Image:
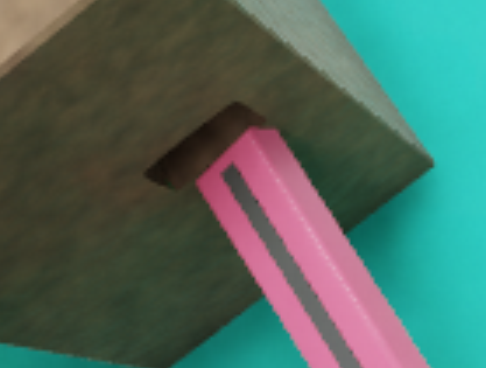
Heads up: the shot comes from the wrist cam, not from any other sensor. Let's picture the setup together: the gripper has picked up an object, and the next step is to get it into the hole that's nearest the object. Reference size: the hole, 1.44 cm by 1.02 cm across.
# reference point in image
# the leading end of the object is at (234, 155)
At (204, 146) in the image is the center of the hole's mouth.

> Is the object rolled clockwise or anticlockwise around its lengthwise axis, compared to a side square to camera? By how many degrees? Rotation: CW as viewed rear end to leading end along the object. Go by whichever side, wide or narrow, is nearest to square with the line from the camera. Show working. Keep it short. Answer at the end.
Across its leading end, its midline runs from (207, 182) to (261, 128)
Square to the camera, that would run from (197, 178) to (270, 132)
So it's rolled about 30° anticlockwise
So: Anticlockwise, 30°
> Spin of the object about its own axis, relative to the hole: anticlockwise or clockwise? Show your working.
Across its leading end, its midline runs from (207, 182) to (261, 128)
Matched to the hole, that would run from (200, 180) to (268, 130)
So it's rolled about 17° anticlockwise
So: Anticlockwise
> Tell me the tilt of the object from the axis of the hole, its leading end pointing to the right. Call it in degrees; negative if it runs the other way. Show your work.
Leading end at (234, 155)
20 mm back along its center line: (318, 289)
If it were straight, that would be at (320, 287)
The difference has a component of 3.3 px to the left
At about 8.55 px/mm, that's 3.3 / 8.55 = 0.4 mm
Its rear end leans asin(0.4 / 20) = 1° that way, so its leading end points to the right
So: 1
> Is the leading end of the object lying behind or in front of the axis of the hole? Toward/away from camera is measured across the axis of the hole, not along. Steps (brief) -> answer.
Leading end at (234, 155), hole at (204, 146)
Gap along the axis ≈ 0.9 mm
Pushed straight in, it lands at (230, 149)
Its miss has a component of 16.7 px away from the viewer
Scale that way ≈ 3.48 px/mm
Offset = 16.7 / 3.48 = 4.8 mm
So: Behind
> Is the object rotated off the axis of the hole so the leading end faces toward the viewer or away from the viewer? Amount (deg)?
Toward, 1°
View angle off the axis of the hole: 65°
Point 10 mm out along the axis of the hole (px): (247, 213)
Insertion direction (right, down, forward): [-0.54, -0.79, 0.29]
